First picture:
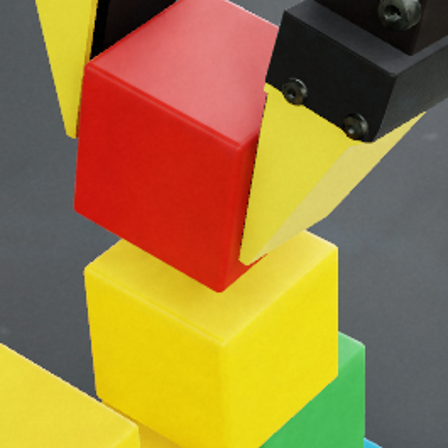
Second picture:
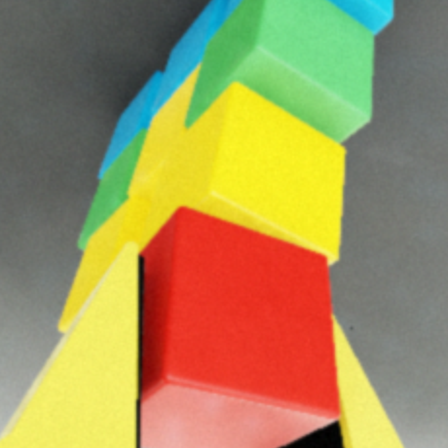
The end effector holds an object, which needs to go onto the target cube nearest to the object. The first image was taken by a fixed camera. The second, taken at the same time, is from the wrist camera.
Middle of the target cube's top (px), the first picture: (211, 256)
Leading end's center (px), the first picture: (200, 209)
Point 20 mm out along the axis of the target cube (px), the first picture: (206, 159)
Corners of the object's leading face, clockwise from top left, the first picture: (70, 212), (182, 127), (327, 206), (219, 298)
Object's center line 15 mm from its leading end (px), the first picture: (209, 137)
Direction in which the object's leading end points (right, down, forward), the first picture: [-0.11, 0.76, 0.64]
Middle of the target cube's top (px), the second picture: (233, 259)
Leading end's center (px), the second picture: (217, 268)
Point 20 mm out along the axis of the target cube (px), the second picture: (216, 353)
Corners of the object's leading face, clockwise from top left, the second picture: (179, 201), (329, 253), (245, 319), (112, 282)
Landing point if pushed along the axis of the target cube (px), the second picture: (222, 243)
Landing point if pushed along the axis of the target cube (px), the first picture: (201, 234)

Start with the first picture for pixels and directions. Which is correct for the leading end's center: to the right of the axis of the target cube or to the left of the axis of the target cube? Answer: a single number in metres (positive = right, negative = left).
-0.001

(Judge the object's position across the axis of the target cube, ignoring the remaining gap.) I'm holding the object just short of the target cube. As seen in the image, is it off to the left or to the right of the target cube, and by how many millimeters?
To the left, 1 mm

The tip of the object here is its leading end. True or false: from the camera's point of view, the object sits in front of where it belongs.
False

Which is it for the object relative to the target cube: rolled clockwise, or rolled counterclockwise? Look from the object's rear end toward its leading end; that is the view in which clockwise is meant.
Counterclockwise

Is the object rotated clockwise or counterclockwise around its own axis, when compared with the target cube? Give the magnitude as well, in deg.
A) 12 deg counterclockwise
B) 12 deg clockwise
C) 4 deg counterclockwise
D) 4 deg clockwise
C

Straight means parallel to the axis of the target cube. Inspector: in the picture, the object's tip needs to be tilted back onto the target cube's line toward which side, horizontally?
Right

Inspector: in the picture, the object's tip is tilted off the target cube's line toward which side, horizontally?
Left

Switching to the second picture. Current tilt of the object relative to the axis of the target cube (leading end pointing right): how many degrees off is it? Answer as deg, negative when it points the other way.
-8

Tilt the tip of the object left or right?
Right
